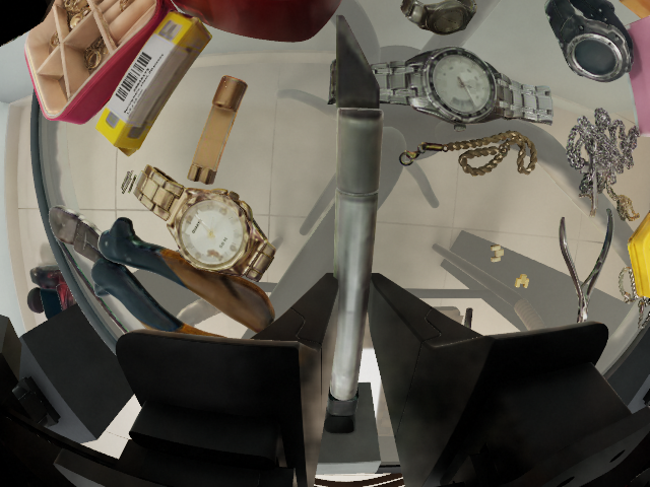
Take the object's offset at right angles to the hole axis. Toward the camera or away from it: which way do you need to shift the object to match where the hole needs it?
Away
